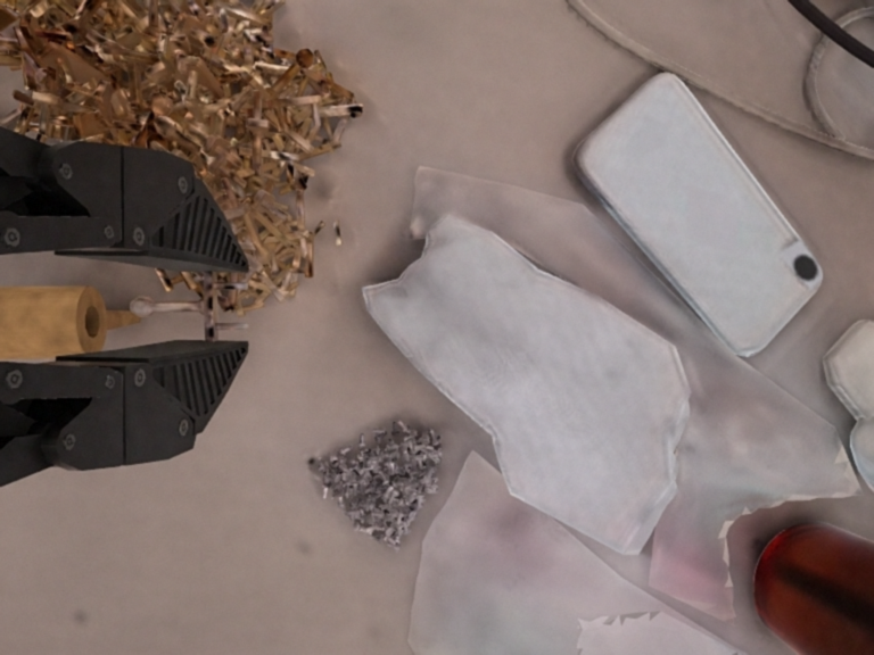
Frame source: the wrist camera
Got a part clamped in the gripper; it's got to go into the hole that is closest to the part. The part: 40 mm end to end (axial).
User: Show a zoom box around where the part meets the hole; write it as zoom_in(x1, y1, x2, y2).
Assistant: zoom_in(70, 250, 230, 410)
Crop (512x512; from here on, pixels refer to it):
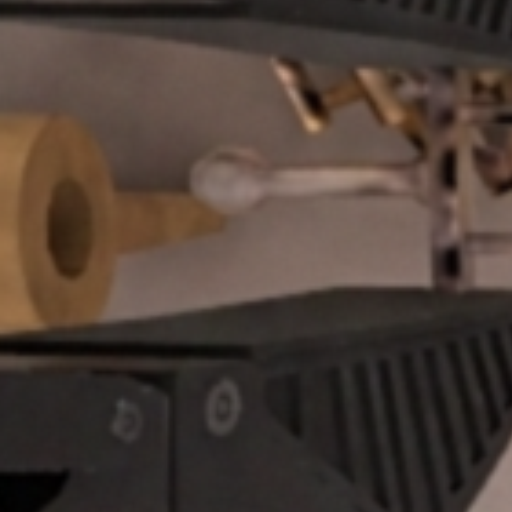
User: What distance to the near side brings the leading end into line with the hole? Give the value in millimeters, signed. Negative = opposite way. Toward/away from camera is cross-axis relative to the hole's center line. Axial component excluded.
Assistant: 2.1
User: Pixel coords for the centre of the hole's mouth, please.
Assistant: (70, 228)
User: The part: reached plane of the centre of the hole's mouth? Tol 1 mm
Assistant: no
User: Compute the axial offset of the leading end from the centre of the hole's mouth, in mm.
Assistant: 12.2 mm
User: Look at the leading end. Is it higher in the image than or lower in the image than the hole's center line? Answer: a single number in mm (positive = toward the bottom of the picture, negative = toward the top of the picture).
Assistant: -5.1
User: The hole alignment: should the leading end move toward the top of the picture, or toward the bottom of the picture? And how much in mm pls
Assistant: down, 5.1 mm
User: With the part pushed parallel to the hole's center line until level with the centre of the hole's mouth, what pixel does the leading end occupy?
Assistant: (77, 182)
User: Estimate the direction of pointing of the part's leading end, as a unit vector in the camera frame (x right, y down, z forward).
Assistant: [-0.99, 0.02, -0.17]
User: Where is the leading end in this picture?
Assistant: (197, 181)
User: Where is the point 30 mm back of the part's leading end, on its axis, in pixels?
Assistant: (478, 179)
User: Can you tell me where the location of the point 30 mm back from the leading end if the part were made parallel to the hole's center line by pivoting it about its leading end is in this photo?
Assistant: (479, 178)
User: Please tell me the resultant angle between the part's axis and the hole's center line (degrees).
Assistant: 1°
